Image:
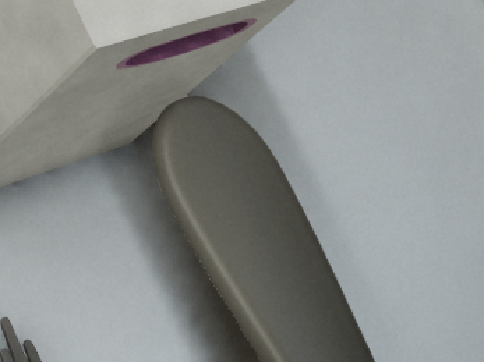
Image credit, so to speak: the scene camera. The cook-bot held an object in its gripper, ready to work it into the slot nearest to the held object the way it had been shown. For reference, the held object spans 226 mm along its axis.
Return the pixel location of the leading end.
(178, 99)
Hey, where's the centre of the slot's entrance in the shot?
(186, 44)
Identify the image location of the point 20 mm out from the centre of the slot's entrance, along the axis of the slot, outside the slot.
(250, 170)
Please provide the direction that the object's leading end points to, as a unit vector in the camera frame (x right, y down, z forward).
[-0.46, -0.86, 0.24]
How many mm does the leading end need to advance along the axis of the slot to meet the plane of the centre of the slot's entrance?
7 mm
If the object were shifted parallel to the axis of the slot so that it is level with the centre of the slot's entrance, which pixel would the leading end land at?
(158, 57)
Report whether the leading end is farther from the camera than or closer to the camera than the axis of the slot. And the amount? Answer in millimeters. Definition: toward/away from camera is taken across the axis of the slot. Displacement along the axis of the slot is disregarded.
closer, 1 mm
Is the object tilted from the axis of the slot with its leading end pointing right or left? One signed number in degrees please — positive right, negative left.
-1
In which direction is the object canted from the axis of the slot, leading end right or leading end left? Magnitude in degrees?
left, 1 degree
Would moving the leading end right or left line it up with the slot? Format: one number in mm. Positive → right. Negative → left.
4
